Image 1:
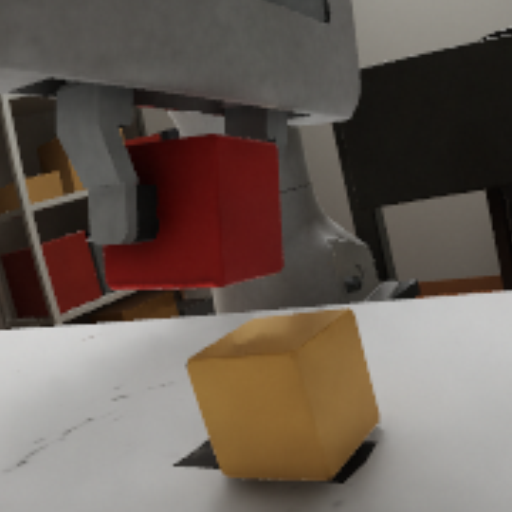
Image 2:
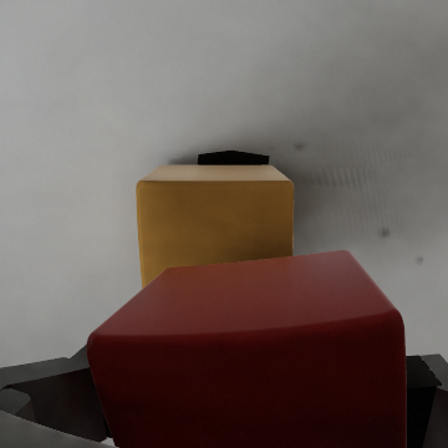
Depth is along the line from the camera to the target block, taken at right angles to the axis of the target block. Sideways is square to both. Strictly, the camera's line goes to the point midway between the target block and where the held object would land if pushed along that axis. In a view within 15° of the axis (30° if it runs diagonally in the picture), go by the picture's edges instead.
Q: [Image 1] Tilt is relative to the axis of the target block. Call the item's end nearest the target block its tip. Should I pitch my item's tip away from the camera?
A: Yes.
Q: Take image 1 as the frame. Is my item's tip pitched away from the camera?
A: No.
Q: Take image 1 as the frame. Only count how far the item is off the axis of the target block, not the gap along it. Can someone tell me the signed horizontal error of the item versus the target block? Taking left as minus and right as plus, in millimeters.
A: -20.0 mm
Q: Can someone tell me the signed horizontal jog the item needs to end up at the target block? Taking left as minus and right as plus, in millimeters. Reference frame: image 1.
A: +20.0 mm
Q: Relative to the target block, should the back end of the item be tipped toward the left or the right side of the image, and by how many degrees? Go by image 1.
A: Toward the left side, 11 degrees
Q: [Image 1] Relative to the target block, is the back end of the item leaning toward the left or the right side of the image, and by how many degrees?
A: Toward the right side, 11 degrees
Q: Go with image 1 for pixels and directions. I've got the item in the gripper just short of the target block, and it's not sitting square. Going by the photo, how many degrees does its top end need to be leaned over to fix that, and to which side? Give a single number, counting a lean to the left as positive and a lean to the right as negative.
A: 11°
